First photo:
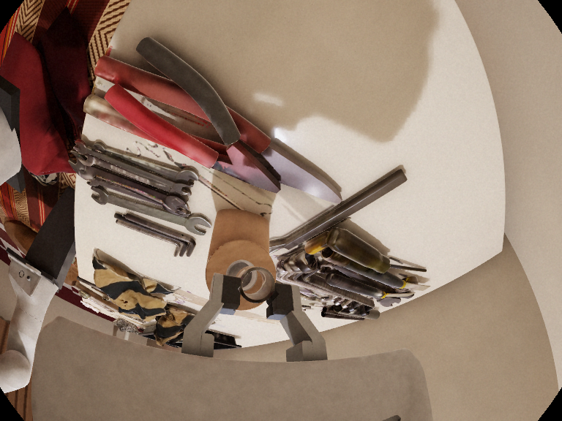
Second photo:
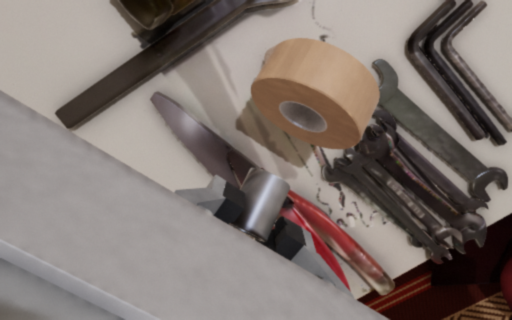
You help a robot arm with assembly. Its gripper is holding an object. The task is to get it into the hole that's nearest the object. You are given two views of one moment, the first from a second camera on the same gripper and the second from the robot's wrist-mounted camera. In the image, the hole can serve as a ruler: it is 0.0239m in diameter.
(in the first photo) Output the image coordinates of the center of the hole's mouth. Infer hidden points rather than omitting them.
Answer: [241, 275]
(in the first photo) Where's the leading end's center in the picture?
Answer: [250, 281]
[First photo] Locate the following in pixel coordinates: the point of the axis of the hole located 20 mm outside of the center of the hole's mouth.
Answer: [246, 277]
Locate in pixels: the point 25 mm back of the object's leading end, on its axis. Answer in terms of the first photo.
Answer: [256, 285]
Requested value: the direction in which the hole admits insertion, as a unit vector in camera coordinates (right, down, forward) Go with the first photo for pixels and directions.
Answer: [-0.33, 0.23, 0.92]
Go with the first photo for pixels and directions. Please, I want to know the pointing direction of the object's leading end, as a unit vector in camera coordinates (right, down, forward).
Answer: [-0.27, 0.22, 0.94]
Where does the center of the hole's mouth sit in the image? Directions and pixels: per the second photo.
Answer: [302, 117]
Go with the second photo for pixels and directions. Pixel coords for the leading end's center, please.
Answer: [270, 177]
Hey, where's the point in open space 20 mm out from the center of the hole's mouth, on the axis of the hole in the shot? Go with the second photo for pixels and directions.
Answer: [283, 151]
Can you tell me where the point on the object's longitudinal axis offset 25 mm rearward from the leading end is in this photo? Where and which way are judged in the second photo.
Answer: [246, 228]
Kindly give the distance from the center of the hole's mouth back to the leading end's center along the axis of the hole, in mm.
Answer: 34.5 mm
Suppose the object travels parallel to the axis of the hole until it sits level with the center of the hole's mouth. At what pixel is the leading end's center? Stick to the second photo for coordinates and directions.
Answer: [303, 116]
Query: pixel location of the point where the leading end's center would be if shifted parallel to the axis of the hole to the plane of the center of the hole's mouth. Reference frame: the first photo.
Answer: [241, 278]
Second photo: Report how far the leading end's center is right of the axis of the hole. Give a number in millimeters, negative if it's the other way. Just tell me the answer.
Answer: +0.2
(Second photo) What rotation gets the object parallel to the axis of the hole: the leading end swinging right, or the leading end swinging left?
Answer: right
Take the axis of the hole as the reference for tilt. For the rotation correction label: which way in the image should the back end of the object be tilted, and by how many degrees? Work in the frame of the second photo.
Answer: Left, 3°
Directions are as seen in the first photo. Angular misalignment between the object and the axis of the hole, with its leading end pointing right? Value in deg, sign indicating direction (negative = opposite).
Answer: +3
